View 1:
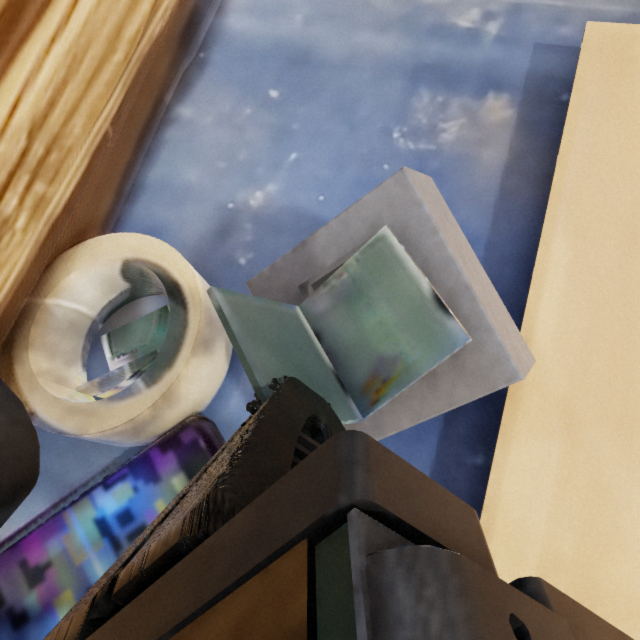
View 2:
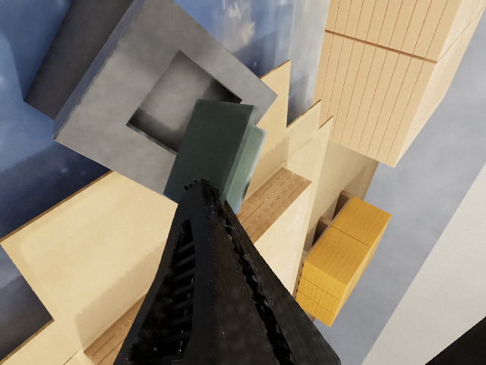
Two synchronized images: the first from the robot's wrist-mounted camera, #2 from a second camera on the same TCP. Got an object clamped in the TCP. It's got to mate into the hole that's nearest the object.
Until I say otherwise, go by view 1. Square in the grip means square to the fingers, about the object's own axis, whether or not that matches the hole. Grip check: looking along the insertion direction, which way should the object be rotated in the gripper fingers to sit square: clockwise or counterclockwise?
Counterclockwise
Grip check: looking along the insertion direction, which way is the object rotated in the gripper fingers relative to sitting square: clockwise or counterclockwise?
Clockwise
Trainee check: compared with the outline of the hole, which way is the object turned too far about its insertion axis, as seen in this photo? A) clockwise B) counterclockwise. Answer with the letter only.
B
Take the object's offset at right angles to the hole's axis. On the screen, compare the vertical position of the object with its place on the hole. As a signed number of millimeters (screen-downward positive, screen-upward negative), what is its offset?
+5.2 mm
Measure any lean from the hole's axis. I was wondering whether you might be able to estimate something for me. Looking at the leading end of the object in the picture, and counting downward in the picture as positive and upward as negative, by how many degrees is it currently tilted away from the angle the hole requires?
+14°
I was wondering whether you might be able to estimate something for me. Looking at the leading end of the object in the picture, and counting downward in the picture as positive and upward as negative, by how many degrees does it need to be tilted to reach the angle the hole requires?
-14°
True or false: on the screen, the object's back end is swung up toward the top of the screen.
True
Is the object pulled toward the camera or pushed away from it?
pulled
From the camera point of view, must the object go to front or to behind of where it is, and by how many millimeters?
To behind, 16.4 mm
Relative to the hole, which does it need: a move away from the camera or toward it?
away
